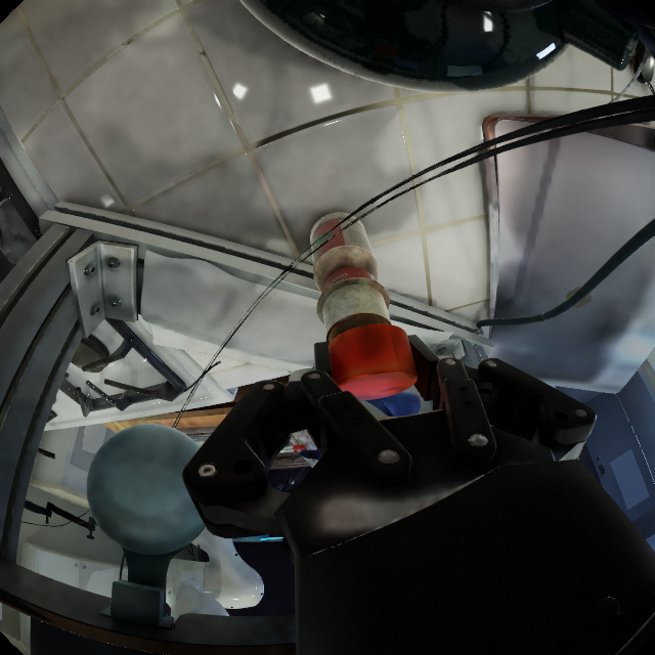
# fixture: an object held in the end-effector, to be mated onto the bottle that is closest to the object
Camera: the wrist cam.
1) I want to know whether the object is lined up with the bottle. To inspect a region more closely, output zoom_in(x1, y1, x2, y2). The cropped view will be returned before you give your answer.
zoom_in(310, 270, 440, 400)
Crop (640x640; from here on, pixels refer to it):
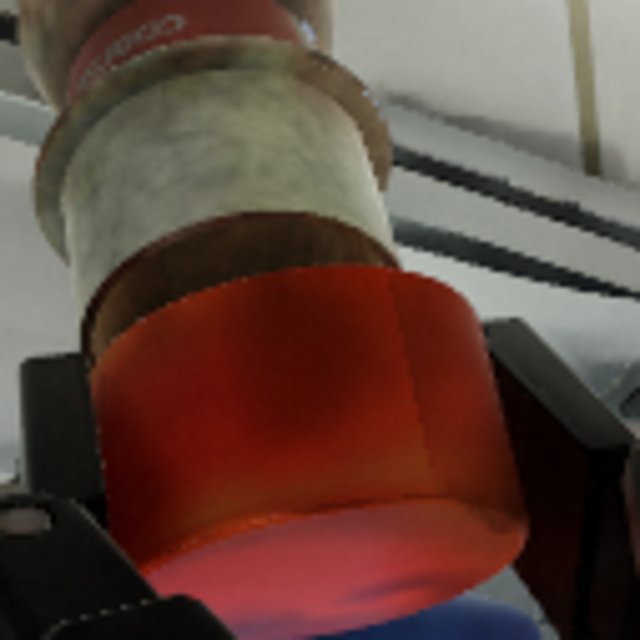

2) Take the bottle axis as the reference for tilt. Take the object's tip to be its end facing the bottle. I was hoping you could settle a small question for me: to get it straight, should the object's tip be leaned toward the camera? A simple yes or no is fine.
No

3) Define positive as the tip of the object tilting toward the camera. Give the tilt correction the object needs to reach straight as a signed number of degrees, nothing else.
-12.5

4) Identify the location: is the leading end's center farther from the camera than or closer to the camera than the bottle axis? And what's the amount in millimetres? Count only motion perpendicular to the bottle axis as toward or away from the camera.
3.2 mm closer

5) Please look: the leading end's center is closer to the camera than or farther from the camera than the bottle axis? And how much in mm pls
3.2 mm closer
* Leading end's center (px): (285, 365)
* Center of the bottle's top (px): (246, 329)
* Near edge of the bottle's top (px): (219, 215)
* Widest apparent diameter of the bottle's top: 336 px
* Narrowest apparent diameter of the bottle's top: 215 px
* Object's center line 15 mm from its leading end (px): (309, 494)
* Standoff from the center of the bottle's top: 8.7 mm
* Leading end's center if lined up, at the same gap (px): (258, 389)
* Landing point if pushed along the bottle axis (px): (271, 305)
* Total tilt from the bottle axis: 12.7°
